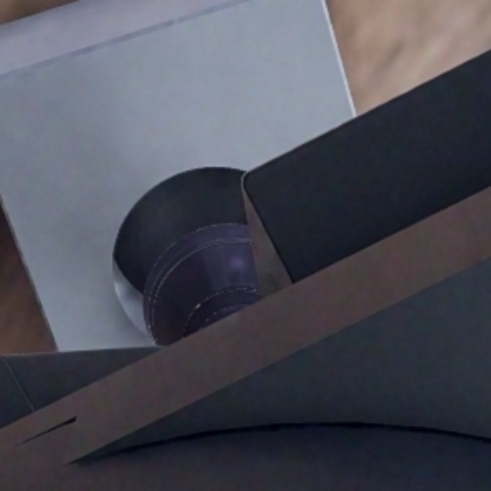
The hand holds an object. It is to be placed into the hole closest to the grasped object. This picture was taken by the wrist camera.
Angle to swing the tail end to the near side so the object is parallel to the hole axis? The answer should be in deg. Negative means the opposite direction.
3
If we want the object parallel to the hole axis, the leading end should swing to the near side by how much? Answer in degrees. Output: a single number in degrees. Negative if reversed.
-3
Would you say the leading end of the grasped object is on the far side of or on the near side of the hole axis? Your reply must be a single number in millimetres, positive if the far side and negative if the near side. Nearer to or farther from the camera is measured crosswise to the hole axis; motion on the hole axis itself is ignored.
4.0
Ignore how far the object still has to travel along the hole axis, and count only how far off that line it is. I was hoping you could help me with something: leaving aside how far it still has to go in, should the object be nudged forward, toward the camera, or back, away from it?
forward
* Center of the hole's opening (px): (213, 263)
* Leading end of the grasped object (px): (226, 301)
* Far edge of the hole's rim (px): (241, 351)
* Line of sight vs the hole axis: 20 degrees
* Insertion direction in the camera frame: [-0.12, -0.32, 0.94]
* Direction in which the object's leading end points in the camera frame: [-0.13, -0.37, 0.92]
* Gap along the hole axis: 3.1 mm
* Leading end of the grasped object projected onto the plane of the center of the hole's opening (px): (223, 292)
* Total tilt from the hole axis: 3 degrees
